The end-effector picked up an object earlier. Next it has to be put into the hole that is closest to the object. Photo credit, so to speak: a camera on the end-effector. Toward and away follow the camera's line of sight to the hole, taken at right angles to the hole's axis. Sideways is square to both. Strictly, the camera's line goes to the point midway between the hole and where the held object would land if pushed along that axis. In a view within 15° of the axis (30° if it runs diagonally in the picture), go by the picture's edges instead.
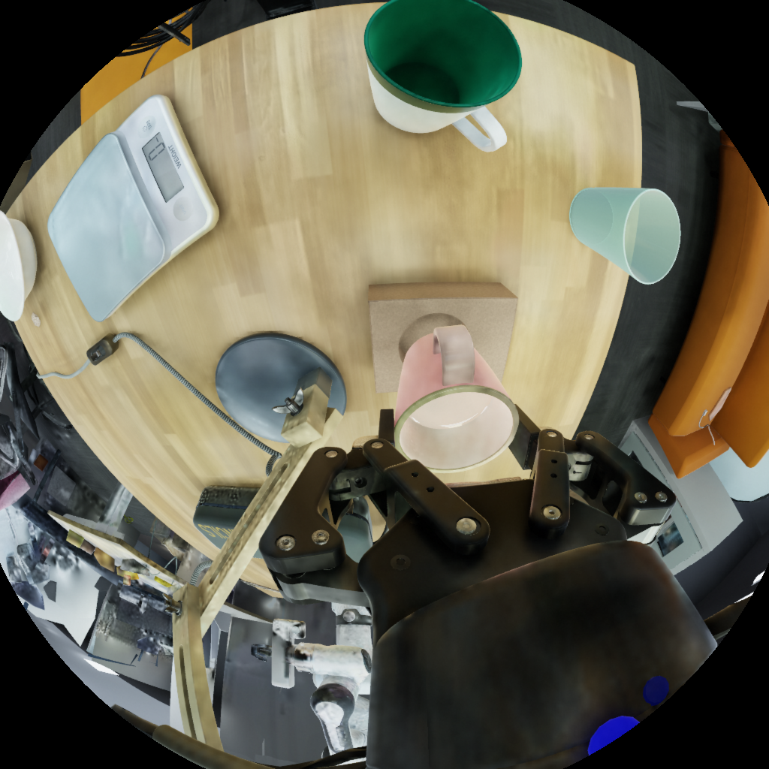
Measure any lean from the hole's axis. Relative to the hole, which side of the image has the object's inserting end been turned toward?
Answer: Right
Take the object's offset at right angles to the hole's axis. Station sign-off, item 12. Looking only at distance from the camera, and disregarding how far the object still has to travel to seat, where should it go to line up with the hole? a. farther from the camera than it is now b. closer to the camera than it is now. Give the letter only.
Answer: a
